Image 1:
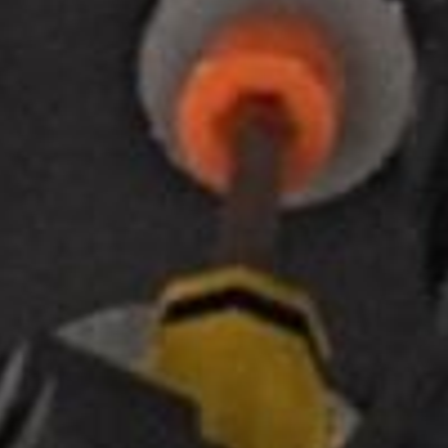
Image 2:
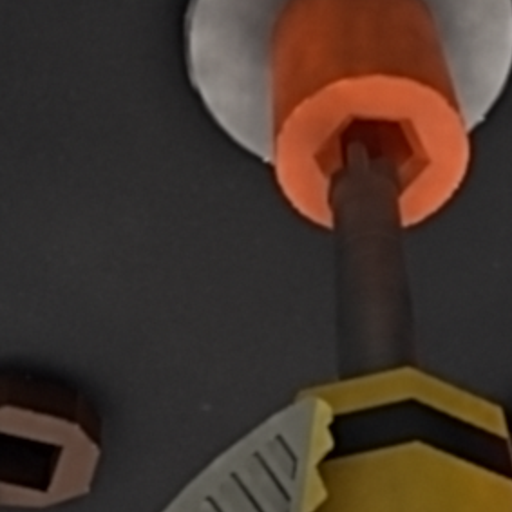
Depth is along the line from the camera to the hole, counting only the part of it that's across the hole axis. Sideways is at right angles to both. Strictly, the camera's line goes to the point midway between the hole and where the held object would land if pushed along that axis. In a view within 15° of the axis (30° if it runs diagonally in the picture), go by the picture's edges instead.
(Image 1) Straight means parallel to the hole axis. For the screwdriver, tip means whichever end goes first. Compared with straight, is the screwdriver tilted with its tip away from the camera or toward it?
It's tilted with its tip toward the camera.
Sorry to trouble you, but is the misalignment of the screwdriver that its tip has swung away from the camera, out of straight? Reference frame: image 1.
No
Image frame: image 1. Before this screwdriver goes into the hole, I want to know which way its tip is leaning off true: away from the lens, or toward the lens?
Toward the lens
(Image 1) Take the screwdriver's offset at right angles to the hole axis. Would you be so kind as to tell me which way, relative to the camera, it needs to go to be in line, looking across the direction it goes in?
Away from the camera
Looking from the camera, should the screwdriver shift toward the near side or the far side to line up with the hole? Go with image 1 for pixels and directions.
Far side
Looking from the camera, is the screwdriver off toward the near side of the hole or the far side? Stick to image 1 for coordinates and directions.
Near side
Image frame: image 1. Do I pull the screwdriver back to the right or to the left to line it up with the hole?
left
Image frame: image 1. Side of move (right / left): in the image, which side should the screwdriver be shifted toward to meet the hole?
Left
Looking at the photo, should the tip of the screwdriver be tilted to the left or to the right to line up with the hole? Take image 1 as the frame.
To the right.
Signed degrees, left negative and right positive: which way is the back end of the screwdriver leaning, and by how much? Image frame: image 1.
+7°
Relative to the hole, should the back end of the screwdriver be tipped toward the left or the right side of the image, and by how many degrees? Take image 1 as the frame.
Toward the left side, 7 degrees
